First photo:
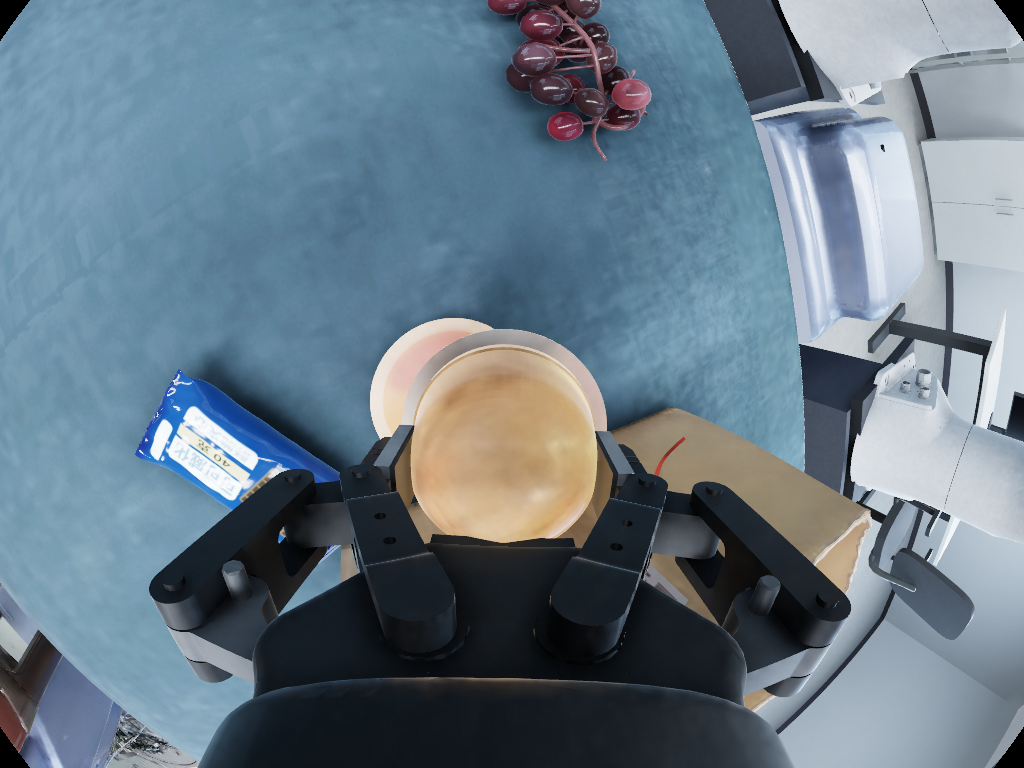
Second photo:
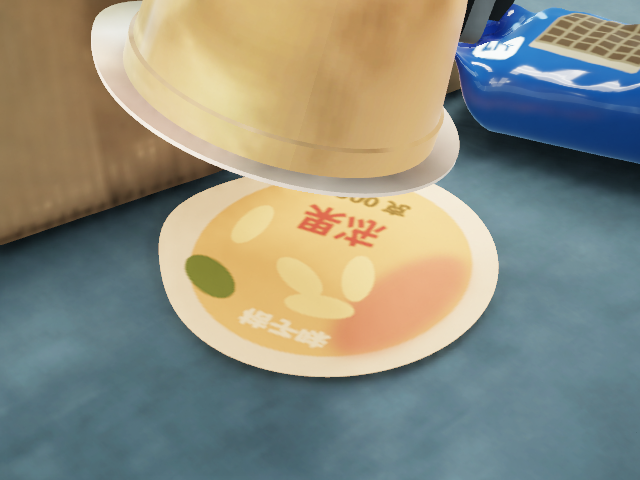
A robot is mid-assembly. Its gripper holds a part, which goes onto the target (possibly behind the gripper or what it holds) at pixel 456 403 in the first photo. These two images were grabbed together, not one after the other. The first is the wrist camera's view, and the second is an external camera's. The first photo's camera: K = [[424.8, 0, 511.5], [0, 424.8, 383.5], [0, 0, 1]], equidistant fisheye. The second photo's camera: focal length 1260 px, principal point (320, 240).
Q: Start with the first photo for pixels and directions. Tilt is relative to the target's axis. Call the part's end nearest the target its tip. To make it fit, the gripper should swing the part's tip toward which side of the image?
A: Left
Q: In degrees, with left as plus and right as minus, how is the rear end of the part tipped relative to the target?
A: +18.9°
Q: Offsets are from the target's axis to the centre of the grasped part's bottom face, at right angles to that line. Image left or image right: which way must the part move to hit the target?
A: Image left
